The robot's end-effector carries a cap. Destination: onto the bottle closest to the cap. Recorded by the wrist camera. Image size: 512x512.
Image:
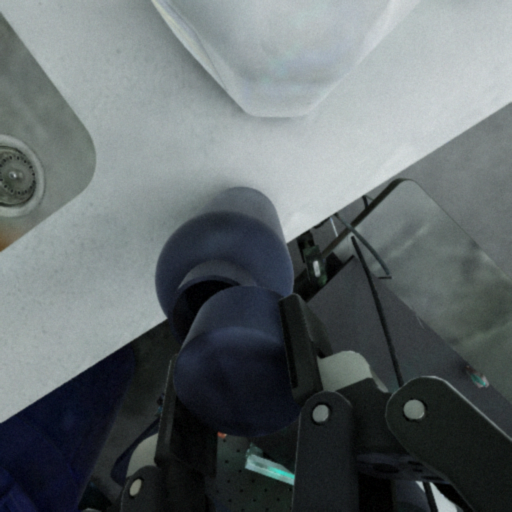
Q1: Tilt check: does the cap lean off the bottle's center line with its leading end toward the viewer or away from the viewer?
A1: toward
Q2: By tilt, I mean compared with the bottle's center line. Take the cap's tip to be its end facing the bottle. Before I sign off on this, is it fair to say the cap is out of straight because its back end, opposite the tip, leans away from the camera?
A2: Yes
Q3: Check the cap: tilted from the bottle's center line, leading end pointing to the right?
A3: yes
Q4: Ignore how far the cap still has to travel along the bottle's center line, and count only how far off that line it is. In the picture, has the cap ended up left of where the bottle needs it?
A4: No
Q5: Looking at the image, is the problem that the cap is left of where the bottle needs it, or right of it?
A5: It's right of it.
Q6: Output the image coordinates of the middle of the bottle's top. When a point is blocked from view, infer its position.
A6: (213, 318)
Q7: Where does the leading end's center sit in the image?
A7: (250, 334)
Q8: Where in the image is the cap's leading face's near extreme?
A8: (260, 285)
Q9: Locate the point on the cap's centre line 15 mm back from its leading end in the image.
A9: (245, 361)
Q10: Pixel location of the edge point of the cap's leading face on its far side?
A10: (241, 378)
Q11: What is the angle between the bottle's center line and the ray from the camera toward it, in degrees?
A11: 26°
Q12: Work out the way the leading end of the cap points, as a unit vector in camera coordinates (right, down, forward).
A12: [0.10, -0.38, 0.92]
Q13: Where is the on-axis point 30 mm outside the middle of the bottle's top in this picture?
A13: (201, 359)
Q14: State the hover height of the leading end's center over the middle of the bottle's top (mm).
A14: 9.5 mm
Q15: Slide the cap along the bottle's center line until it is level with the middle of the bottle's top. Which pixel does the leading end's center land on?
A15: (251, 323)
